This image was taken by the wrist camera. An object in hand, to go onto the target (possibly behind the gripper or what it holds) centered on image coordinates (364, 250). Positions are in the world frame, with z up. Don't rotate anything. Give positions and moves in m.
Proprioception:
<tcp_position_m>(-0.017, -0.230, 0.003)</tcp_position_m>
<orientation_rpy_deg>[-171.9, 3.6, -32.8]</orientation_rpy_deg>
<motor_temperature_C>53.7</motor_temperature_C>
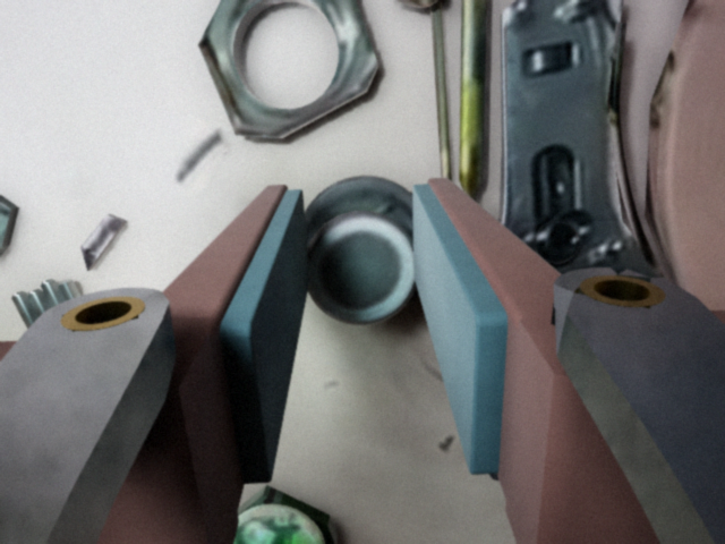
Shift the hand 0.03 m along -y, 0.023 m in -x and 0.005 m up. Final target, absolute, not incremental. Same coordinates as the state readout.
(-0.040, -0.260, 0.008)
